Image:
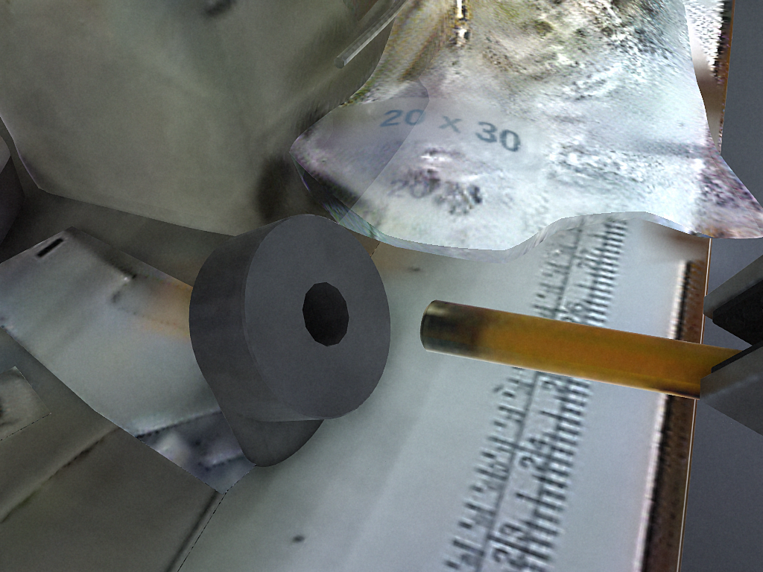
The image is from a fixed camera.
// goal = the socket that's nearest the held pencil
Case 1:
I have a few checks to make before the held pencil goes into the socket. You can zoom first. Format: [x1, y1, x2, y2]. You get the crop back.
[260, 150, 630, 520]
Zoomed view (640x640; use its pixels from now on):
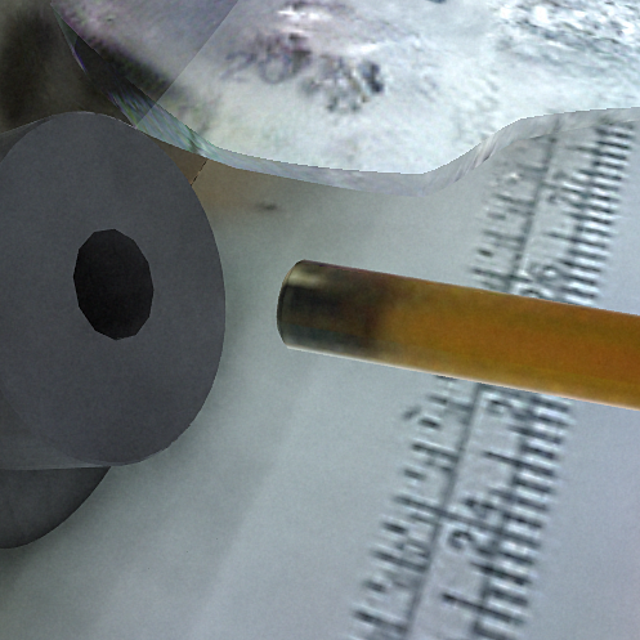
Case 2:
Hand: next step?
Swing the held pencil's tail end 19 deg up in the image and 17 deg closer to the camera, pivoting on its leading end. Move the held pencil 6 mm up in the image and 6 mm closer to the camera. Then guide it straight in.
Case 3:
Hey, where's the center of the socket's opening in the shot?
(115, 284)
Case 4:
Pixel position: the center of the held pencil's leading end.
(287, 302)
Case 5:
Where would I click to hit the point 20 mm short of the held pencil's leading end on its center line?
(441, 328)
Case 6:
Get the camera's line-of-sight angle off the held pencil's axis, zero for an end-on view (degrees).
73
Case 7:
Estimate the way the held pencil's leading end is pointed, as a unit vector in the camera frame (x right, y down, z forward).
[-0.92, -0.14, 0.36]
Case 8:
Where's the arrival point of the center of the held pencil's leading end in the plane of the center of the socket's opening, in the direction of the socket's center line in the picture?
(153, 323)
